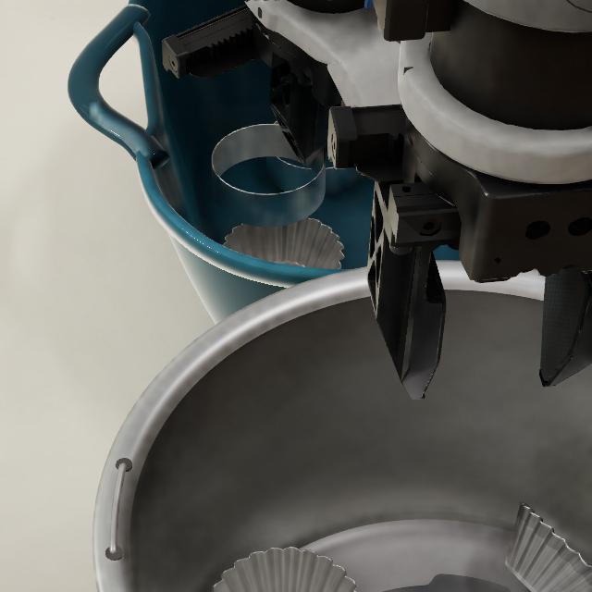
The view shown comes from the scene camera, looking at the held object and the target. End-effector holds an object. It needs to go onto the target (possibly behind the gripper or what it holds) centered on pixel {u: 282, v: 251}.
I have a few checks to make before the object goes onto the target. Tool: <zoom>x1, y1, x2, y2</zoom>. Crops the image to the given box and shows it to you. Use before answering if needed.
<zoom>100, 110, 390, 400</zoom>
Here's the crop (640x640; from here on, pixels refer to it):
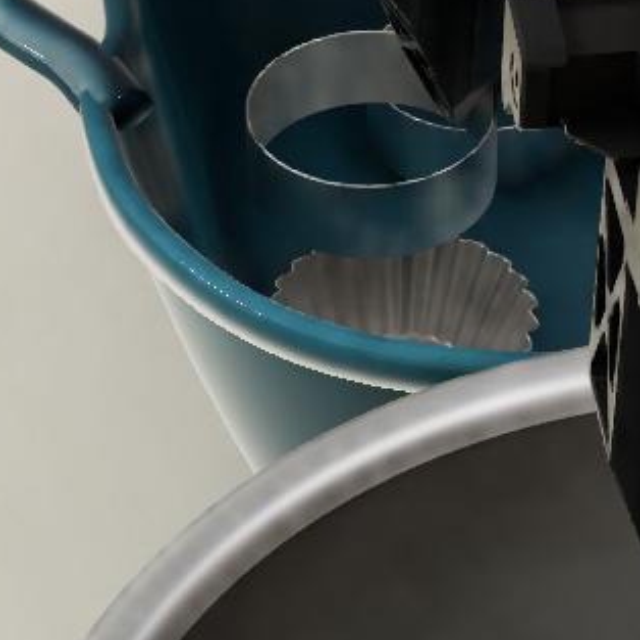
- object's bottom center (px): (372, 178)
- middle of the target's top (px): (402, 312)
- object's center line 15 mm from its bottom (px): (371, 116)
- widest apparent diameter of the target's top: 275 px
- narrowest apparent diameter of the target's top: 180 px
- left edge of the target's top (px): (263, 312)
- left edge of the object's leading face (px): (248, 179)
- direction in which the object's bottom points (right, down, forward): [0.01, 0.73, 0.69]
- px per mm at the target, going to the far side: 3.4
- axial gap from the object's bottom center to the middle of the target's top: 29.7 mm
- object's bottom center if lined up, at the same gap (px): (402, 193)
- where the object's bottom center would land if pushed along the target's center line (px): (373, 296)
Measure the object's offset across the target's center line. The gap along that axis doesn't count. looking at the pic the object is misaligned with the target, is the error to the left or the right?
to the left
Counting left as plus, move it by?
-5.7 mm
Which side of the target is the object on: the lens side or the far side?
the far side
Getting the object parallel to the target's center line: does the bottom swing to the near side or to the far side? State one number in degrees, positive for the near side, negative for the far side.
1
